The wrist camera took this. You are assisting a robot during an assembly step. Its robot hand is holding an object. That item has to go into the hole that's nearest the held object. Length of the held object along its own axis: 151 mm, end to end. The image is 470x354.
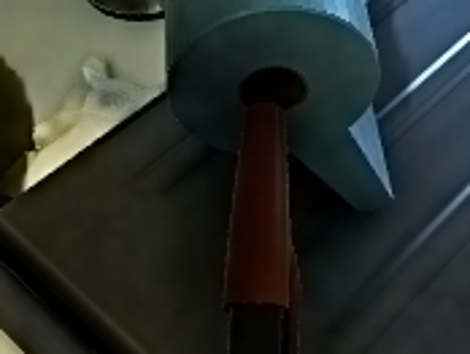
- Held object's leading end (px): (264, 109)
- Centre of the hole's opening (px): (273, 90)
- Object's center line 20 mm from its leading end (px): (260, 212)
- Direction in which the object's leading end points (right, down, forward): [0.05, -0.92, 0.38]
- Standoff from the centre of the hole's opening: 2 mm
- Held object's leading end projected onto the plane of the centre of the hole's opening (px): (263, 99)
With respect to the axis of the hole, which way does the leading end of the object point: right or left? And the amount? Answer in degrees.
8 degrees right
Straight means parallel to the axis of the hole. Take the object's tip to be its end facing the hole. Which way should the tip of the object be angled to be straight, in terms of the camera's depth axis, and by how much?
Away from the camera, 13°
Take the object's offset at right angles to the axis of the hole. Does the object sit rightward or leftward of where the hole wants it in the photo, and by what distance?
Leftward, 2 mm
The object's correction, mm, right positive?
2 mm
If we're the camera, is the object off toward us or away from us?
away from us
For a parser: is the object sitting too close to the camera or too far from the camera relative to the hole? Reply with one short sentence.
It is too far from the camera.
